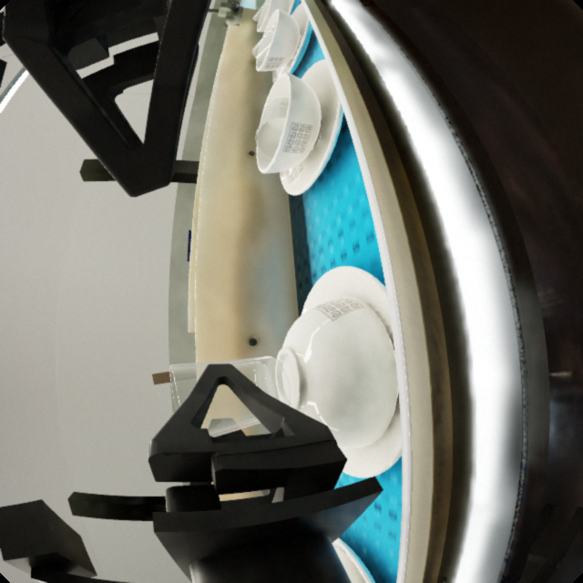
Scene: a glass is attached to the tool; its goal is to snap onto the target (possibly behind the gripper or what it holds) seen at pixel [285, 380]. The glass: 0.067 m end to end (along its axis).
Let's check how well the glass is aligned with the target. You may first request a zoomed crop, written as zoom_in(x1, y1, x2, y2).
zoom_in(150, 280, 370, 500)
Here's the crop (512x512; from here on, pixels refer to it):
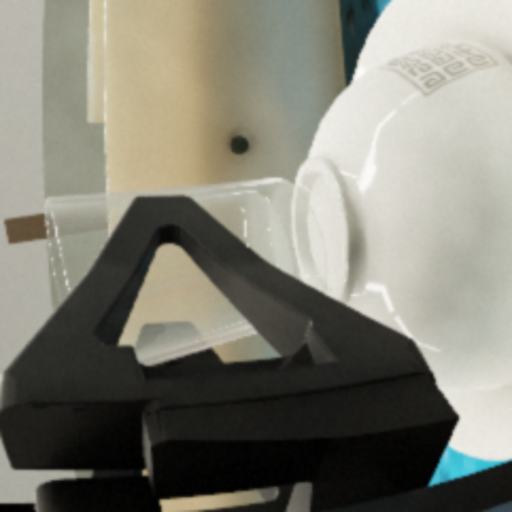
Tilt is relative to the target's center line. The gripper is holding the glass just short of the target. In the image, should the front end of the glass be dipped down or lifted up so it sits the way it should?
down
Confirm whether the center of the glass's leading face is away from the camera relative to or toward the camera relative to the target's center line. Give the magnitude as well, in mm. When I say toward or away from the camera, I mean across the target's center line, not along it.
Toward, 1.9 mm
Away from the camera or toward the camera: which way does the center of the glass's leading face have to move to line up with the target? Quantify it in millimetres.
Away, 1.9 mm
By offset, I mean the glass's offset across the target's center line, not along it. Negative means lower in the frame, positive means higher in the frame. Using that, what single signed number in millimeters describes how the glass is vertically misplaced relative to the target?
-2.7 mm
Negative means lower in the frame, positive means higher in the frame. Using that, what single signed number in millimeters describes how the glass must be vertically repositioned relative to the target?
+2.7 mm
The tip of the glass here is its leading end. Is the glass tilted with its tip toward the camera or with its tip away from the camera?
It's tilted 7° with its tip away from the camera.
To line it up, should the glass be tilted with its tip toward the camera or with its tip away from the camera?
Tilt it 7° with its tip toward the camera.
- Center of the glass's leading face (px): [296, 245]
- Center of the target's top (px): [315, 234]
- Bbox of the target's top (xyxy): [291, 157, 346, 309]
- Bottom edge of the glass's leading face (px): [311, 311]
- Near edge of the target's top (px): [346, 230]
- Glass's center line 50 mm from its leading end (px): [124, 280]
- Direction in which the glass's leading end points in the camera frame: [0.86, -0.06, 0.50]
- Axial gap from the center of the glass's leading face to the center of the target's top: 6.9 mm
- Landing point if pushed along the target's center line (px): [319, 242]
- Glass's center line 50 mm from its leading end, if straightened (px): [119, 258]
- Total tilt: 9 degrees
